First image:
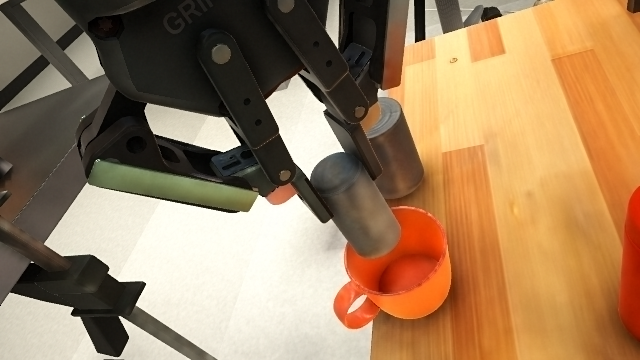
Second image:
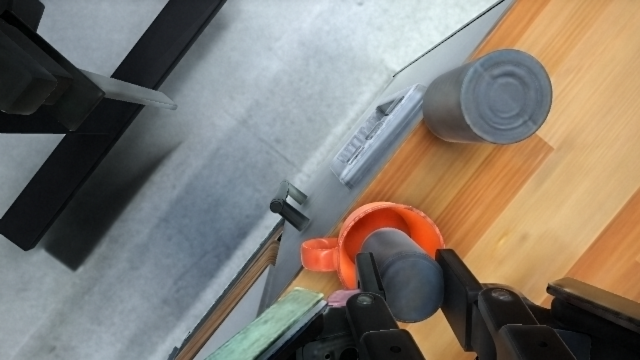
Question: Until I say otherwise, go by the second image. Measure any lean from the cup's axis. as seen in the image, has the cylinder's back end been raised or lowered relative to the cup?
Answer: it's been raised.
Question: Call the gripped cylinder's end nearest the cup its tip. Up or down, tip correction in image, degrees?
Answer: Up 3°
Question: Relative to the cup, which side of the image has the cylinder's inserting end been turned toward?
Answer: Right
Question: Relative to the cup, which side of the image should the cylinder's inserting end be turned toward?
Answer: Left
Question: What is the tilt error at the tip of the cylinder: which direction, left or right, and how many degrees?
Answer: Right, 3°
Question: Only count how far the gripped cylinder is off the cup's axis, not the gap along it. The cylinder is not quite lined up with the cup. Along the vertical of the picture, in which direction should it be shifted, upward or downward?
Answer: Downward
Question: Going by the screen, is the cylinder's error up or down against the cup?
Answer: The error is up on the screen.
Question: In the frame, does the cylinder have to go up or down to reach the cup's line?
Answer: It has to go down in the frame.
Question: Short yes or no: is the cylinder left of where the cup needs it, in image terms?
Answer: Yes
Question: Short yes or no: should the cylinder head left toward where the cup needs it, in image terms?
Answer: No
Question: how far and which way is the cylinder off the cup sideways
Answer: 4.0 mm left
